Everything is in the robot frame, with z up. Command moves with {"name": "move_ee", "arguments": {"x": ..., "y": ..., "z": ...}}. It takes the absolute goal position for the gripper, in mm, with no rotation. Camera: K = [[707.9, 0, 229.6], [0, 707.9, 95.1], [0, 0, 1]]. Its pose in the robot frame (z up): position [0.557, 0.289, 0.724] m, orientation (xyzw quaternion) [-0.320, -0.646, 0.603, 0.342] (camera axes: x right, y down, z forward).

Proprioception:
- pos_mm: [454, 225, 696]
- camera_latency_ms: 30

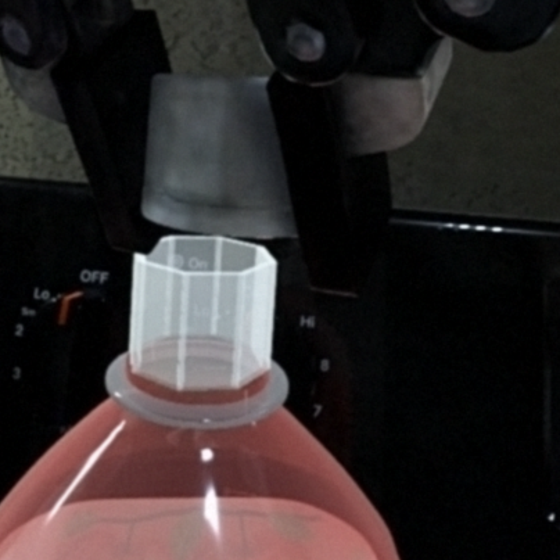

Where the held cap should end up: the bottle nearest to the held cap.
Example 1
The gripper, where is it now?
[454, 225, 696]
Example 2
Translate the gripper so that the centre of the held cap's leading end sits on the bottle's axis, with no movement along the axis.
{"name": "move_ee", "arguments": {"x": 448, "y": 214, "z": 696}}
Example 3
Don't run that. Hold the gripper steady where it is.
{"name": "move_ee", "arguments": {"x": 454, "y": 225, "z": 696}}
